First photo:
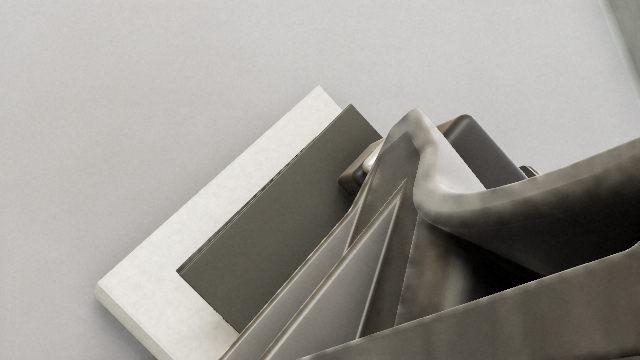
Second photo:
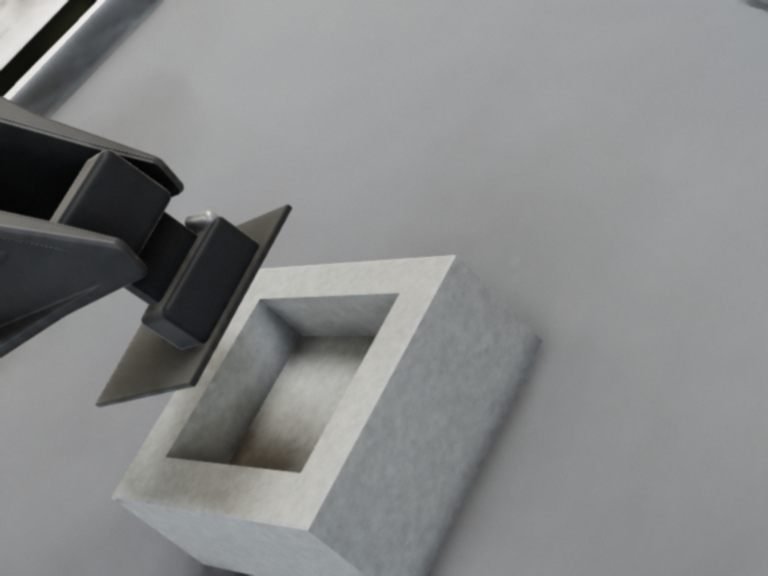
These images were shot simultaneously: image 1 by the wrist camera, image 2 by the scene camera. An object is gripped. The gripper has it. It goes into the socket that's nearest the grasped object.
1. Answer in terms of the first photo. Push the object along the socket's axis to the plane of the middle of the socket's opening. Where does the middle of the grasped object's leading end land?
(300, 270)

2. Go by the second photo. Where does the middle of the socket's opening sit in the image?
(278, 378)

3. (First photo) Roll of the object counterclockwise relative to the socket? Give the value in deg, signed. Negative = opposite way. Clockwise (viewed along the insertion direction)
2

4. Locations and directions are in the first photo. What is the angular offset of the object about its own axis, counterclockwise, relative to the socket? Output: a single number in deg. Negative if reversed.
2

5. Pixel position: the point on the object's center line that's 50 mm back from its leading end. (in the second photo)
(51, 215)

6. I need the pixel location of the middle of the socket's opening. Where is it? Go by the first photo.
(313, 260)

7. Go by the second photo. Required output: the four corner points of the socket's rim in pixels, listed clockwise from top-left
(259, 299), (399, 293), (300, 473), (165, 457)

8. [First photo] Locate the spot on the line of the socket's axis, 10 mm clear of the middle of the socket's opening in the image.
(324, 256)

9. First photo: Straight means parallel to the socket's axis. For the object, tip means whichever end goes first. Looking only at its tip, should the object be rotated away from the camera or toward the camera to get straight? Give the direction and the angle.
Toward the camera, 8°

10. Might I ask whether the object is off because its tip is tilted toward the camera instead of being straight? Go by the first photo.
No

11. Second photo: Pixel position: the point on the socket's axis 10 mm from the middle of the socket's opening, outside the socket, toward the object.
(255, 359)

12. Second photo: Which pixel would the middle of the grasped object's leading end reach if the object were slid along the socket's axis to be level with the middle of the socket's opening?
(268, 375)

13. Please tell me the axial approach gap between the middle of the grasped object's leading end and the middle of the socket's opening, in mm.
33.2 mm

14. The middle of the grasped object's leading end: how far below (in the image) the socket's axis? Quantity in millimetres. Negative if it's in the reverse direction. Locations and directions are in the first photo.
1.9

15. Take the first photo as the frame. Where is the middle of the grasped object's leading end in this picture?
(340, 256)

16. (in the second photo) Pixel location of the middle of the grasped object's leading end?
(192, 311)

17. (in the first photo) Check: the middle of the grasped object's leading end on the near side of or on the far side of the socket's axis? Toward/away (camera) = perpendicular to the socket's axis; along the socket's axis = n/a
near side

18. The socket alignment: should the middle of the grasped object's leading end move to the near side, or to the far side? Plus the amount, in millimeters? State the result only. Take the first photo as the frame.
far side, 5.7 mm

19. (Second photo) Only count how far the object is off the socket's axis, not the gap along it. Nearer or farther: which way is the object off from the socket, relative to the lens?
Farther
